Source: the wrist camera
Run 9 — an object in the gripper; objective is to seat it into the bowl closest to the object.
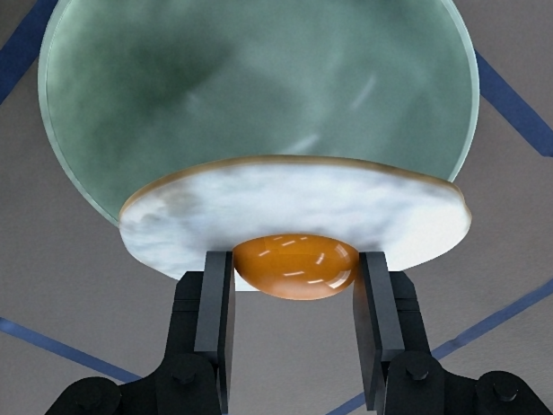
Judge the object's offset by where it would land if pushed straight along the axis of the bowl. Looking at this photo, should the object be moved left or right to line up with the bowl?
It should be moved left.

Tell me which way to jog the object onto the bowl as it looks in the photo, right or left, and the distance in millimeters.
Left, 8.2 millimeters

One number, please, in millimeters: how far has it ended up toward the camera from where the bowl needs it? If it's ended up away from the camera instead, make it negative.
-16.7 mm

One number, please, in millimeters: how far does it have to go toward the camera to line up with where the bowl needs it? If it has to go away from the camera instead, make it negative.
+16.7 mm

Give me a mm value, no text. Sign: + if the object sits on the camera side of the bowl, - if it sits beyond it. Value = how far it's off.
-16.7

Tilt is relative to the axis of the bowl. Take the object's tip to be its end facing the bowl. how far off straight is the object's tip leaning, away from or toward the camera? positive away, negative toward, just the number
-27°
